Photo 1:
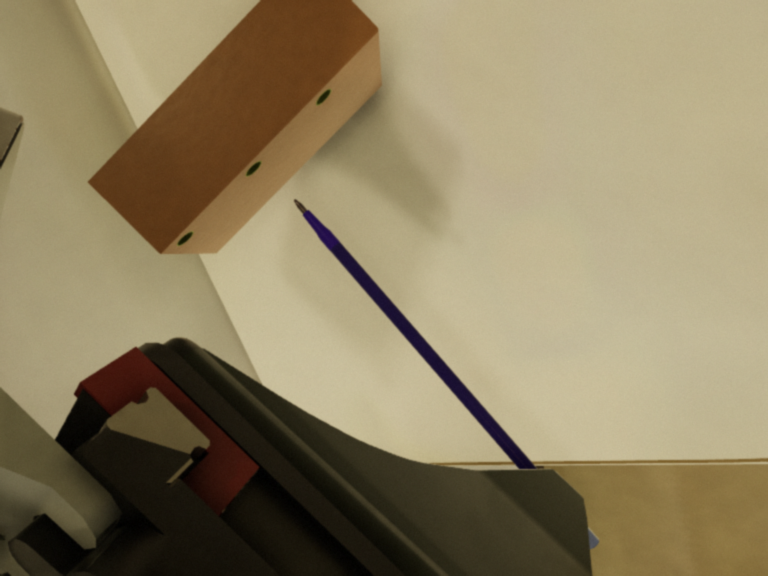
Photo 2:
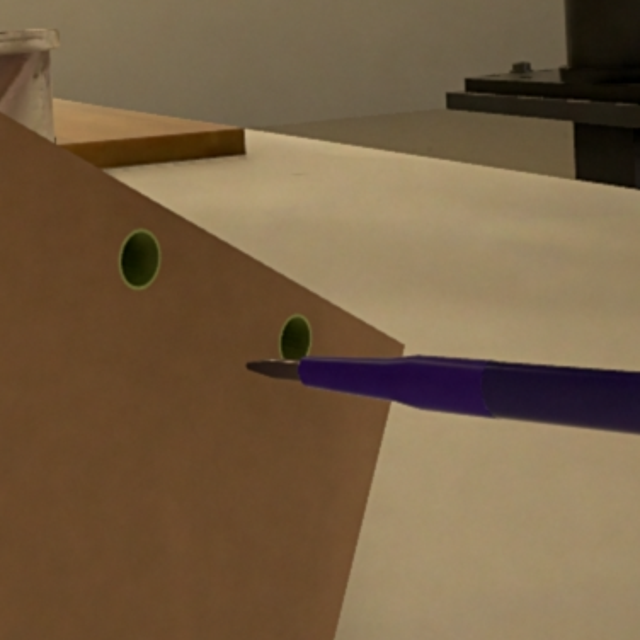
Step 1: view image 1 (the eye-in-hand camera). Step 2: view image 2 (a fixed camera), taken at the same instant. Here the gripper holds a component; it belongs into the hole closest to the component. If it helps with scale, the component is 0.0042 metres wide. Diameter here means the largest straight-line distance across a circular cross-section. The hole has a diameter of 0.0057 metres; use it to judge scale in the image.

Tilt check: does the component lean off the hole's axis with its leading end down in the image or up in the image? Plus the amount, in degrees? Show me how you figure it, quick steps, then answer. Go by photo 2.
Leading end at x=248, y=365
20 mm back along its center line: x=504, y=390
If it were straight, that would be at x=506, y=435
The difference has a component of 43.7 px up in the image
At about 14.08 px/mm, that's 43.7 / 14.08 = 3.1 mm
Its rear end leans asin(3.1 / 20) = 9° that way, so its leading end points down in the image
Answer: down, 9°

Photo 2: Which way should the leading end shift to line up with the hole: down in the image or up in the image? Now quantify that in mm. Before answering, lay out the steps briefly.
Leading end at x=248, y=365, hole at x=140, y=259
Gap along the axis ≈ 13.2 mm
Pushed straight in, it lands at x=129, y=333
Its miss has a component of 75.1 px down in the image
Scale that way ≈ 9.72 px/mm
Offset = 75.1 / 9.72 = 7.7 mm
Answer: up, 7.7 mm
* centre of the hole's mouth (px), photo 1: x=253, y=168
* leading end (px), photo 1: x=294, y=199
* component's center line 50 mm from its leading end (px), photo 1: x=401, y=323
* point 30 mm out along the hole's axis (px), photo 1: x=326, y=242
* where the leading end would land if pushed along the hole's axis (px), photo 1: x=263, y=168
